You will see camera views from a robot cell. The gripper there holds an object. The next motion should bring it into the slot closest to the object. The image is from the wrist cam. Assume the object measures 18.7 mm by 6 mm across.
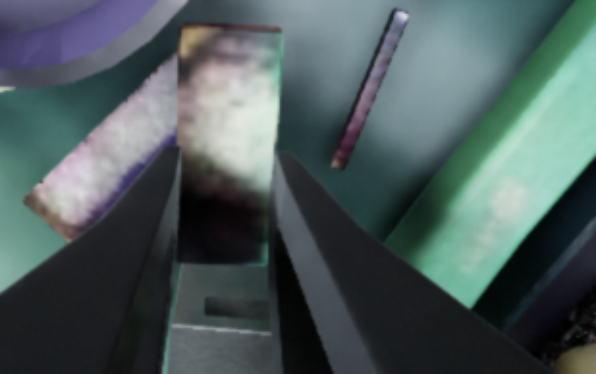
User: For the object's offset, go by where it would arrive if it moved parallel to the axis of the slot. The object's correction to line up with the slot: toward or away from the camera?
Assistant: Away
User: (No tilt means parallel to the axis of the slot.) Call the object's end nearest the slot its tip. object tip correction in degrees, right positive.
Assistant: -3
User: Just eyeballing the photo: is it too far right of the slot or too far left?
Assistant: It's too far left.
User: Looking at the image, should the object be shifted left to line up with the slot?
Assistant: No
